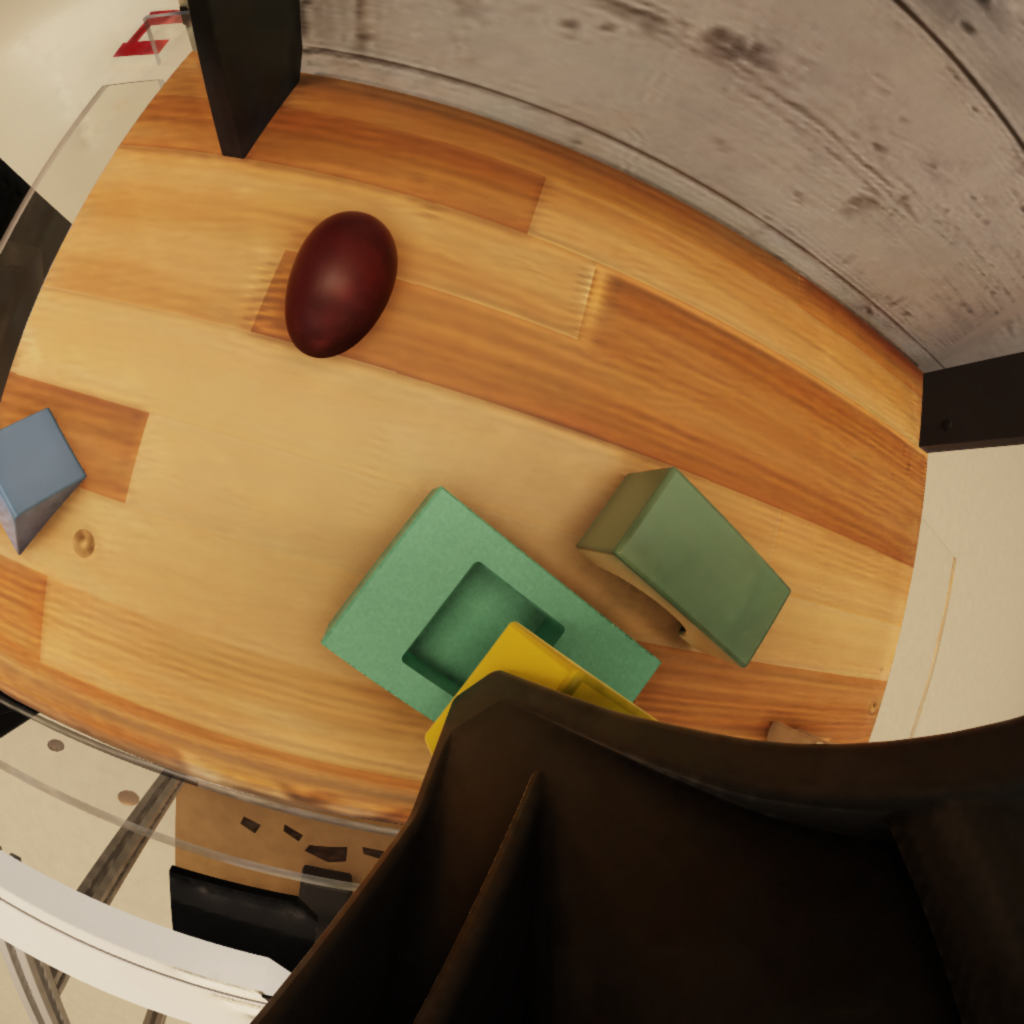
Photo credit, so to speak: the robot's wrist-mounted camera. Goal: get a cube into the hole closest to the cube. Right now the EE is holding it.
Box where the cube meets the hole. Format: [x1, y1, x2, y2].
[270, 530, 710, 970]
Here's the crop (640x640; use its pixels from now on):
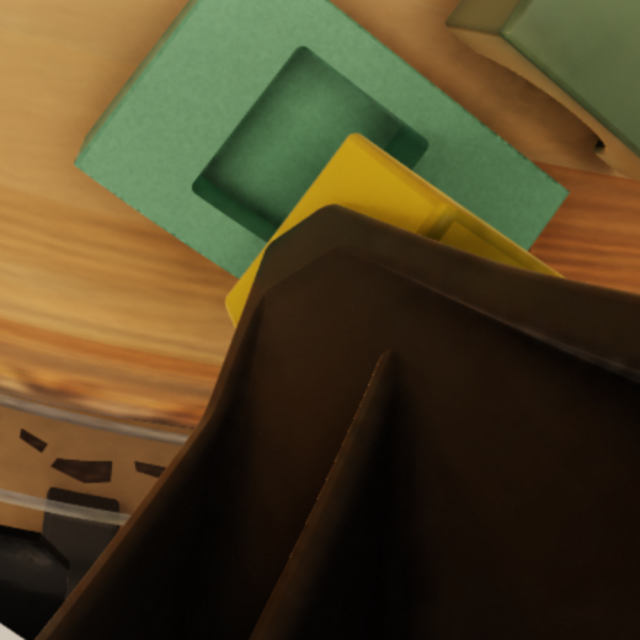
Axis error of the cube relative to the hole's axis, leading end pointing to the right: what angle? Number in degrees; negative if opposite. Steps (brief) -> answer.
Leading end at [361, 263]
10 mm back along its center line: [388, 294]
If it were straight, that would be at [381, 290]
The difference has a component of 7.3 px to the right
At about 7.45 px/mm, that's 7.3 / 7.45 = 1.0 mm
Its rear end leans asin(1.0 / 10) = 6° that way, so its leading end points to the left
So: -6
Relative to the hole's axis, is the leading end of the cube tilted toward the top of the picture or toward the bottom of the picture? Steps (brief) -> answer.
Leading end at [361, 263]
10 mm back along its center line: [388, 294]
If it were straight, that would be at [381, 290]
The difference has a component of 4.9 px toward the bottom of the picture
At about 6.83 px/mm, that's 4.9 / 6.83 = 0.7 mm
Its rear end leans asin(0.7 / 10) = 4° that way, so its leading end points toward the top of the picture
So: up
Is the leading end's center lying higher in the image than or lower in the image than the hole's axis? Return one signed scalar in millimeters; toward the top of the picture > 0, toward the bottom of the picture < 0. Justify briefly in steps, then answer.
Leading end at [361, 263], hole at [313, 167]
Gap along the axis ≈ 29.3 mm
Pushed straight in, it lands at [317, 203]
Its miss has a component of 36.5 px toward the bottom of the picture
Scale that way ≈ 5.37 px/mm
Offset = 36.5 / 5.37 = 6.8 mm
So: -6.8
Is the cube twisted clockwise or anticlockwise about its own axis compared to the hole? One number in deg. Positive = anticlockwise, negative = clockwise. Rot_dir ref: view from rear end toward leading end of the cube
1
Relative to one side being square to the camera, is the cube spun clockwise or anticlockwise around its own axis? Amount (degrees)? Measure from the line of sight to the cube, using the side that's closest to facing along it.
anticlockwise, 15 degrees
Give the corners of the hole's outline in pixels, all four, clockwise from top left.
[301, 42], [432, 143], [326, 281], [188, 189]
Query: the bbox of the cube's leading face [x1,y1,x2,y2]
[218, 126, 488, 377]
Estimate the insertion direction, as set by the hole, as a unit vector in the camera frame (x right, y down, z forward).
[-0.25, 0.00, 0.97]
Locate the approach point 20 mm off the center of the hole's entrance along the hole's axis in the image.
[340, 199]
